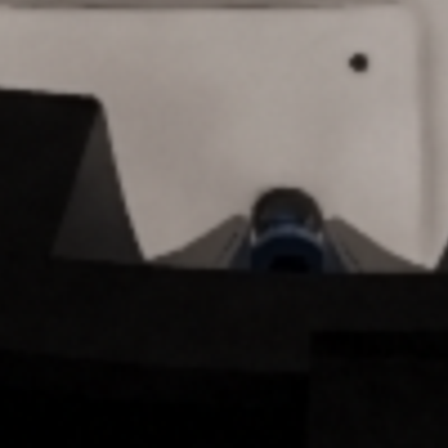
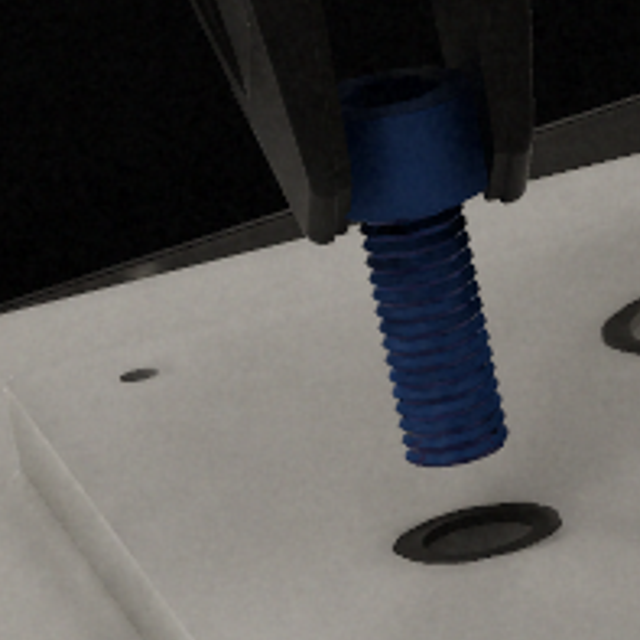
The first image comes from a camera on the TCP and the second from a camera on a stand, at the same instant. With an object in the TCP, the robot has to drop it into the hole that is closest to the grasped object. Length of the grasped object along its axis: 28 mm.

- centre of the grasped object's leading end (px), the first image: x=287, y=236
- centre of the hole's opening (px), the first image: x=286, y=220
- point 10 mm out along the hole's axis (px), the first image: x=286, y=231
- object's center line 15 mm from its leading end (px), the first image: x=286, y=254
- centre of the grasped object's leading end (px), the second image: x=457, y=450
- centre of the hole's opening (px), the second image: x=478, y=532
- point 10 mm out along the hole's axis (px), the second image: x=455, y=409
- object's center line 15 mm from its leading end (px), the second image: x=426, y=263
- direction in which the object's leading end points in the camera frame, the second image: [0.17, 0.90, 0.40]
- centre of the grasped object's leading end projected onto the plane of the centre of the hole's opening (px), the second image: x=471, y=526
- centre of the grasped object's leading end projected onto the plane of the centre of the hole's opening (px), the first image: x=287, y=229

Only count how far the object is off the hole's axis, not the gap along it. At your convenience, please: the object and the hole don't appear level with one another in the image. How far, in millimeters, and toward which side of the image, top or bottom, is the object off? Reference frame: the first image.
Toward the bottom, 1.7 mm

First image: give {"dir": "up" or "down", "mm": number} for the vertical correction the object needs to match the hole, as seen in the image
{"dir": "up", "mm": 1.7}

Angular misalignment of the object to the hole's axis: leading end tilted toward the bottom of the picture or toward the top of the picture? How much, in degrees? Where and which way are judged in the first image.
1° down
